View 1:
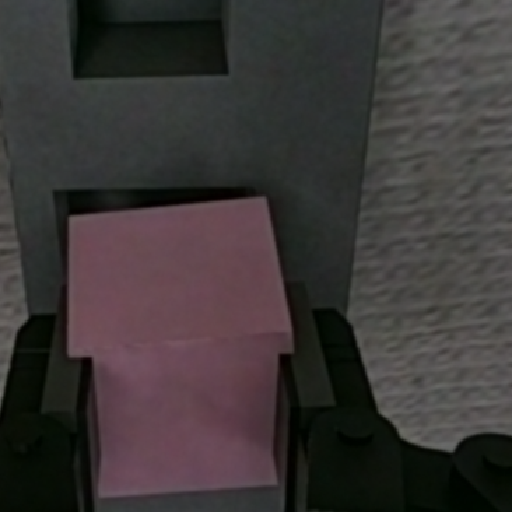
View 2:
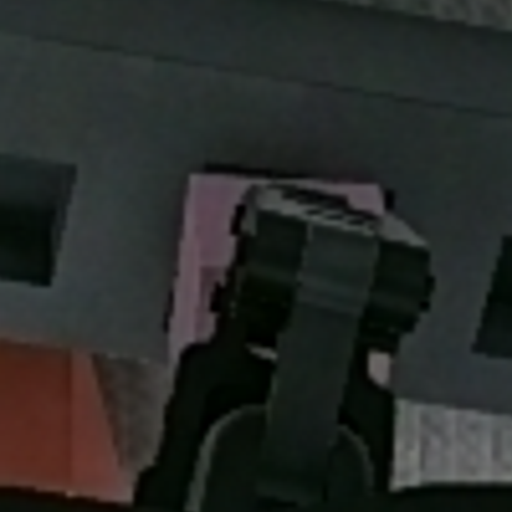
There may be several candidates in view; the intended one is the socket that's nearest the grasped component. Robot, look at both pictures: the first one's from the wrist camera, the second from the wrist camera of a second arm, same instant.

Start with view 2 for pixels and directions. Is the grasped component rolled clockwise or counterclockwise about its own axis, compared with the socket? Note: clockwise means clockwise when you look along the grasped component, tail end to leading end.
Counterclockwise
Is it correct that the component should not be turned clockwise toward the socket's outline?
No
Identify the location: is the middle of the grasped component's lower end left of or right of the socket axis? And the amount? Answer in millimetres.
Left, 1 mm
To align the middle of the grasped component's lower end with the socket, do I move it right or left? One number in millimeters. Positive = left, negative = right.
-1
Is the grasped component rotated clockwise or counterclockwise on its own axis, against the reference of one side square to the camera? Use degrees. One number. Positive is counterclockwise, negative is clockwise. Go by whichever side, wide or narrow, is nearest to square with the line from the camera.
-13
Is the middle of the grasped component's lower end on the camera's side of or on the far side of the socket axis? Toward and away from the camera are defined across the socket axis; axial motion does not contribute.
Camera's side
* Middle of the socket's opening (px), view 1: (156, 266)
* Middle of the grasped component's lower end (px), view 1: (180, 282)
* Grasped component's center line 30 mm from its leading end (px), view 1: (184, 399)
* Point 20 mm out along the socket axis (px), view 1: (158, 338)
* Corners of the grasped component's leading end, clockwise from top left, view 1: (69, 216), (268, 193), (281, 342), (102, 360)
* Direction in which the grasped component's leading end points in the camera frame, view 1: [0.00, -0.62, 0.79]
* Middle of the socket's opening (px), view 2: (278, 261)
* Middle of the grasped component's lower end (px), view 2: (272, 261)
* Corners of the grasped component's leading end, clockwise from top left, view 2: (187, 171), (378, 185), (355, 349), (168, 337)
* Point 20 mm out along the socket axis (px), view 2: (287, 318)
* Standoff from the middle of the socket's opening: 8 mm
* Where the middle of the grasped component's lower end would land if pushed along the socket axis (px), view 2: (269, 239)
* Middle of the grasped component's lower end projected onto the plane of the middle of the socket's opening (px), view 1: (179, 255)
